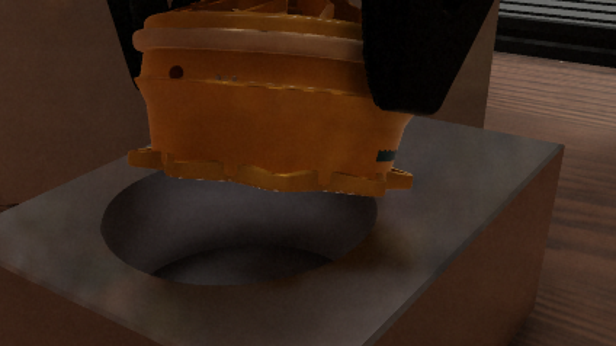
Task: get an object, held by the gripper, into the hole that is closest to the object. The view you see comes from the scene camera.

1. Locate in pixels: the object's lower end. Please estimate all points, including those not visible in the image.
(270, 174)

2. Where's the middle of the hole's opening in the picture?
(238, 209)

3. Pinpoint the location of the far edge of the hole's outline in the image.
(237, 155)

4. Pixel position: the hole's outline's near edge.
(240, 285)

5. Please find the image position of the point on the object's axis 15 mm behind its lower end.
(277, 90)

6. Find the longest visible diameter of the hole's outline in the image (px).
277

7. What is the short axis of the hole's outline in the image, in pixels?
128

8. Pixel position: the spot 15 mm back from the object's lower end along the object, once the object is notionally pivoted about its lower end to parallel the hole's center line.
(266, 94)

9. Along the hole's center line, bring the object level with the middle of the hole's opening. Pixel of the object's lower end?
(272, 216)

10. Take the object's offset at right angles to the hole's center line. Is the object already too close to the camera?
Yes

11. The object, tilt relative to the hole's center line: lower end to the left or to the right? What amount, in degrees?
8° left

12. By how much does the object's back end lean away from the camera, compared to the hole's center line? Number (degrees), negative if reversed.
17

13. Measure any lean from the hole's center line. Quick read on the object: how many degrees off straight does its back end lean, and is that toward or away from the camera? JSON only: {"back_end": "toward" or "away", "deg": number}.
{"back_end": "away", "deg": 17}
